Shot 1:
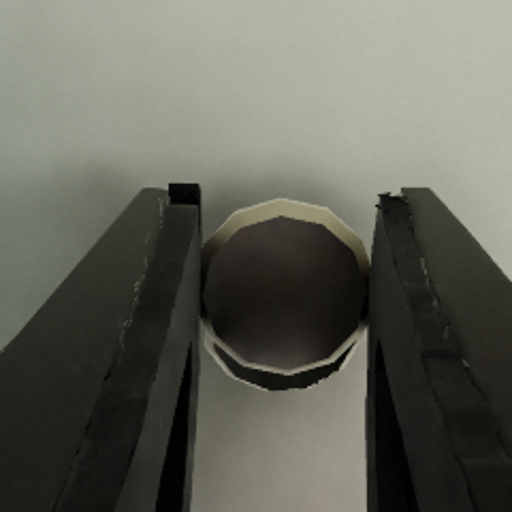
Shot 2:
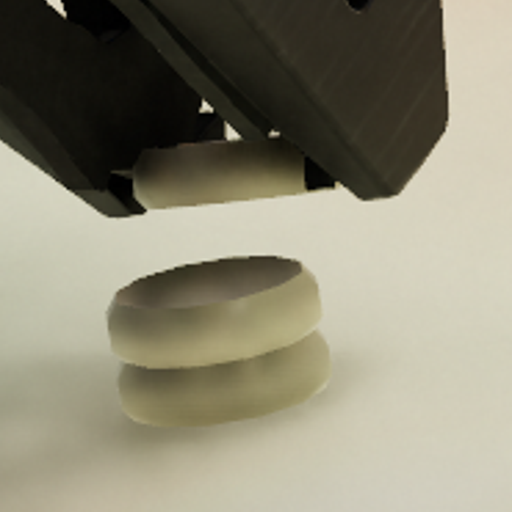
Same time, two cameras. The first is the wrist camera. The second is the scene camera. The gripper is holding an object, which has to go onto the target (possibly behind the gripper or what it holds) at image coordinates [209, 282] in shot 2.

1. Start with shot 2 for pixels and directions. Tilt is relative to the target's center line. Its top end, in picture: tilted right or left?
right

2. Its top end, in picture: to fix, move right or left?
left

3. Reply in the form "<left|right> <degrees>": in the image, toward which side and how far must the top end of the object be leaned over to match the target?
left 3

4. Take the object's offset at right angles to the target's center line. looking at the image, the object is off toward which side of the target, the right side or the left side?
the right side

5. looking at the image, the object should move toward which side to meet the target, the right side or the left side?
the left side

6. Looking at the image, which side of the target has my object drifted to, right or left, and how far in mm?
Right, 3.7 mm

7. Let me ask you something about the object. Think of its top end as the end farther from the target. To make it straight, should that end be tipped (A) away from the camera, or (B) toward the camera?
B

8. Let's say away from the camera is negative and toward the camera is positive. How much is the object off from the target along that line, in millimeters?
-6.4 mm

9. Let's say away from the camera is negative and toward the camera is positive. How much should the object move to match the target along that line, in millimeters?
+6.4 mm
